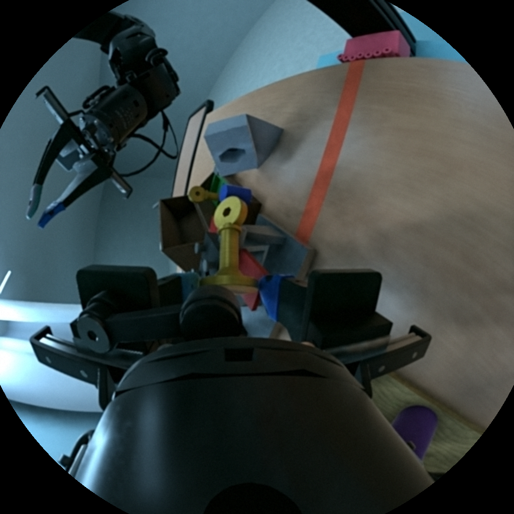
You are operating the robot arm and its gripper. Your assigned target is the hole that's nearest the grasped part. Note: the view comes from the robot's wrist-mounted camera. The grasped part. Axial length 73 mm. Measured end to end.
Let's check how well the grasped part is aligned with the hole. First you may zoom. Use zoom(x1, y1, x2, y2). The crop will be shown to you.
zoom(140, 110, 330, 300)
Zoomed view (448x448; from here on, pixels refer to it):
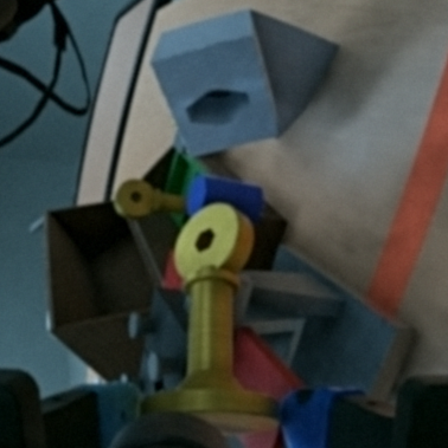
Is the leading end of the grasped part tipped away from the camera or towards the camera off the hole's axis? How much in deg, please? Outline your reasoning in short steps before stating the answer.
Leading end at (213, 211)
50 mm back along its center line: (210, 349)
If it were straight, that would be at (212, 331)
The difference has a component of 22.0 px away from the camera
At about 1.93 px/mm, that's 22.0 / 1.93 = 11.4 mm
Its rear end leans asin(11.4 / 50) = 13° that way, so its leading end points towards the camera
Answer: towards, 13°
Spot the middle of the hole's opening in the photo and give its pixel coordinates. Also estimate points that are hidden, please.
(218, 107)
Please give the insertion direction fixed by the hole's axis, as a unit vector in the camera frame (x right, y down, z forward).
[-0.08, -0.84, 0.54]
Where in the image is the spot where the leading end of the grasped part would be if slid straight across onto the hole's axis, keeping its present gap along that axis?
(215, 211)
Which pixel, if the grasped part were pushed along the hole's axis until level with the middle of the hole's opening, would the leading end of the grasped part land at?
(217, 107)
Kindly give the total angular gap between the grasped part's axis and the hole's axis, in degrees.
13°
